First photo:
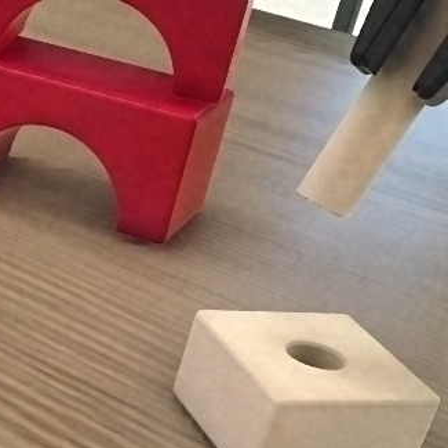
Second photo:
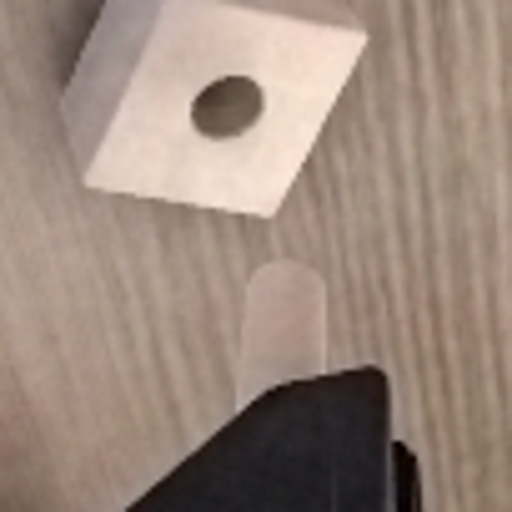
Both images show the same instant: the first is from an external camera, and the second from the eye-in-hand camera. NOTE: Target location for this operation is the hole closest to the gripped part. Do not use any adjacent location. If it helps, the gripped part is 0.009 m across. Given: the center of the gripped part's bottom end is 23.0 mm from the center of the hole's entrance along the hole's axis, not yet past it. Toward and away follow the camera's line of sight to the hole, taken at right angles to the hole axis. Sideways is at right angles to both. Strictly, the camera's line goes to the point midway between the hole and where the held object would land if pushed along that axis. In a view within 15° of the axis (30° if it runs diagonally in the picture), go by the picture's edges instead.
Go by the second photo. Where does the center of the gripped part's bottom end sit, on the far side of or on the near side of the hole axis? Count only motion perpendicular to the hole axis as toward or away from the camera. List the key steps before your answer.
The second photo: leading end at (286, 290), hole at (228, 109)
The first photo: leading end at (320, 206), hole at (316, 353)
Let g be the gap along the axis, d the offset away from the second photo's camera, and s the offset to the right in the second photo
s ≈ -2.5 mm
In the second photo it looks 20.9 mm out along the axis: 0.67 g + 0.74 d + 0.01 s = 20.9
In the first photo it looks -6.9 mm across the axis (right is positive): -0.99 d - 0.17 s = -6.9
Solving: g = 23.1 mm, d = 7.4 mm
Answer: Far side

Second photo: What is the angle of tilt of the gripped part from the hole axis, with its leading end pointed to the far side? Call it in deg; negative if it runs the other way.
12

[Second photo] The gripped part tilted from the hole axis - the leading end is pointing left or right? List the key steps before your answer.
Leading end at (286, 290)
10 mm back along its center line: (283, 356)
If it were straight, that would be at (315, 359)
The difference has a component of 29.0 px left
At about 9.48 px/mm, that's 29.0 / 9.48 = 3.1 mm
Its tail end leans asin(3.1 / 10) = 18° that way, so its leading end points right
Answer: Right
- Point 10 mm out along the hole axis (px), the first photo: (336, 299)
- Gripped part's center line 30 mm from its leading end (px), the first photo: (437, 30)
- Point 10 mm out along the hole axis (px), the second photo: (252, 161)
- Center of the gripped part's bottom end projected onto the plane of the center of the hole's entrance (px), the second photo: (229, 158)
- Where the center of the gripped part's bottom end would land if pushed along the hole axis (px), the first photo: (277, 332)

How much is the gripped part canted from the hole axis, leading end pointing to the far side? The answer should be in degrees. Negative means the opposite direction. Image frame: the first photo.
-16

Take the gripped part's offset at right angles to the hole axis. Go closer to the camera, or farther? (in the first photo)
Closer.

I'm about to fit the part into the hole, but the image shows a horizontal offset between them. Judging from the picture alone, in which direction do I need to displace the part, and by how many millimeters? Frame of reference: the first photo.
Right, 6.8 mm.
